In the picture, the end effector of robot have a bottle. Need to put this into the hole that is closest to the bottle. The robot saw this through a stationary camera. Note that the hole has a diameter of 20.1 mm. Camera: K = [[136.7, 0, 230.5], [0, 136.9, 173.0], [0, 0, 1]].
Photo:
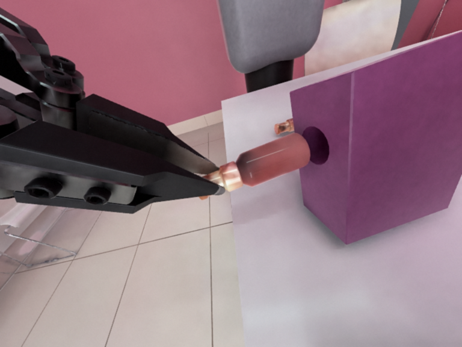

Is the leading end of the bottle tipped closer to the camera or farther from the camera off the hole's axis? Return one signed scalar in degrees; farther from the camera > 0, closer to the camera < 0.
0

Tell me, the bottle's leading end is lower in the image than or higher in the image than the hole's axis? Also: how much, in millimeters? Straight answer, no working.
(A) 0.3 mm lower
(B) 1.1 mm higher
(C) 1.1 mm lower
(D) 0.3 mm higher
B

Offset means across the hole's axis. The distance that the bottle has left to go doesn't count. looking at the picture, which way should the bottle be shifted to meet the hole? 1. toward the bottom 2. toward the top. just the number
1

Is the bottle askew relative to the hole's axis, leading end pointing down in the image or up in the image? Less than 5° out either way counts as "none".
none

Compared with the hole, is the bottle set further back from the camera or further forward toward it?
Further back
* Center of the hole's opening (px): [313, 146]
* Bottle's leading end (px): [300, 148]
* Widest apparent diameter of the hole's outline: 40 px
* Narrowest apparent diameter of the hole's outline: 26 px
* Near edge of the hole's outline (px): [327, 141]
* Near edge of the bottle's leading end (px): [310, 145]
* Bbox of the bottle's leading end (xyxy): [290, 131, 312, 164]
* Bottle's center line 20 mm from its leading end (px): [265, 162]
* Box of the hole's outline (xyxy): [301, 126, 329, 164]
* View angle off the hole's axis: 57°
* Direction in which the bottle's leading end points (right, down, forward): [0.93, -0.36, 0.01]
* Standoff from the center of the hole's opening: 5.0 mm
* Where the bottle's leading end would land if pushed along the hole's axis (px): [308, 145]
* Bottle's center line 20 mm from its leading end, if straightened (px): [265, 161]
